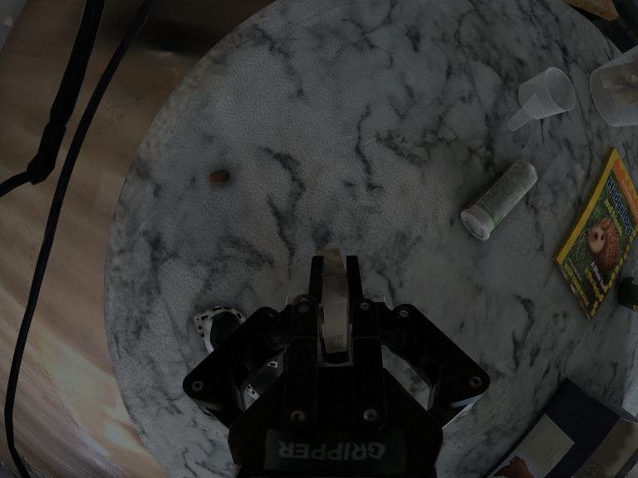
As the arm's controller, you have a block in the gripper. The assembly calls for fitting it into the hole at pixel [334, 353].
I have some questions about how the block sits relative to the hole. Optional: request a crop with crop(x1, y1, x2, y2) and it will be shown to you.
crop(240, 230, 400, 390)
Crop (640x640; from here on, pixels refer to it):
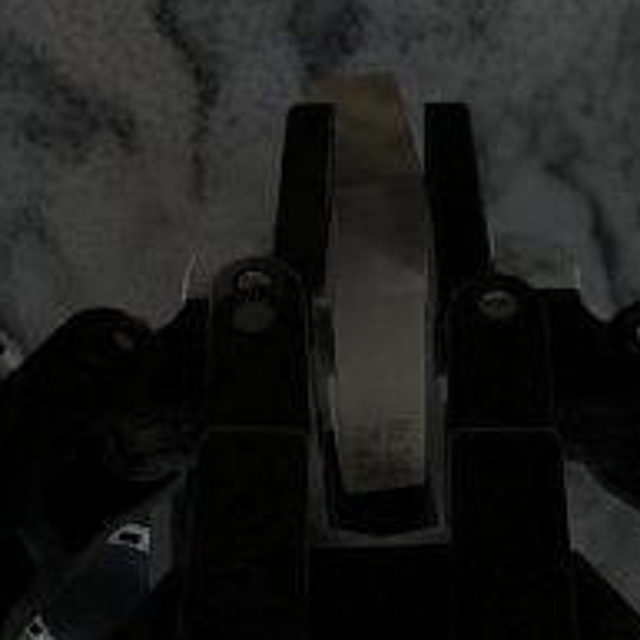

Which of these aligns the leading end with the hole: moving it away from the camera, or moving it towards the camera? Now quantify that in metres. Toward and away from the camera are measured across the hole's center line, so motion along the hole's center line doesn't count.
0.0107 m towards

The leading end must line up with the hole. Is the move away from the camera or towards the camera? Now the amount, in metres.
0.0107 m towards

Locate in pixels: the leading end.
[375, 437]

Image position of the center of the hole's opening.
[378, 494]

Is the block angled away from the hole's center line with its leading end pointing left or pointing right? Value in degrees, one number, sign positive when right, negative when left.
+0.4

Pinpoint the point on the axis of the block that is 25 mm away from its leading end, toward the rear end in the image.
[367, 353]

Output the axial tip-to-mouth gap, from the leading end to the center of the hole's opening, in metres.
0.0035

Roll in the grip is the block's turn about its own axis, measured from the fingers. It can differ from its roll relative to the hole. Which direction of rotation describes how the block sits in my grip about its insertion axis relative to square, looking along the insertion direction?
Counterclockwise

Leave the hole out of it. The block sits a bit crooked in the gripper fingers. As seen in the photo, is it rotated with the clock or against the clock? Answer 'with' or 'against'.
against

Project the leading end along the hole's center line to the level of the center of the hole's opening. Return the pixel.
[376, 447]

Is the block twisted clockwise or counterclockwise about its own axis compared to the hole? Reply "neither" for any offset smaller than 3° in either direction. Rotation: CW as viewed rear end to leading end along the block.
neither

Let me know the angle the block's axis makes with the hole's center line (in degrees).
1.3
